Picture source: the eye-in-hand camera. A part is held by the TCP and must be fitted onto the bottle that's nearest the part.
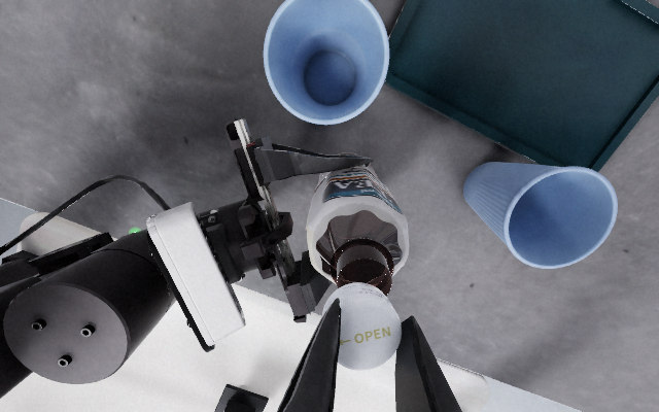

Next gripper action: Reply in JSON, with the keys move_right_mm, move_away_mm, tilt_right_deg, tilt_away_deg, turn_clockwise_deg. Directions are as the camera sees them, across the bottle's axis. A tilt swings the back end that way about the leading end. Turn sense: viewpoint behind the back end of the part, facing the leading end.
{"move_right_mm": 5.1, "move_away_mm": -10.8, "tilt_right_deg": -8, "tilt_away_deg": 10, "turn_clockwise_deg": 0}
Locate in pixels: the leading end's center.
(356, 315)
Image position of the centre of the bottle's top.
(364, 283)
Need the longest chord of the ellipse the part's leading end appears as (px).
70 px
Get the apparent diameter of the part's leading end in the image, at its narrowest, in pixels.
64 px
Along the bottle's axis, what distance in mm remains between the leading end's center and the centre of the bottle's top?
7 mm
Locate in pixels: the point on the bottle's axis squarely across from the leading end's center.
(365, 292)
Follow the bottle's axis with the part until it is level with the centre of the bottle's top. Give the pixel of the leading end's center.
(355, 305)
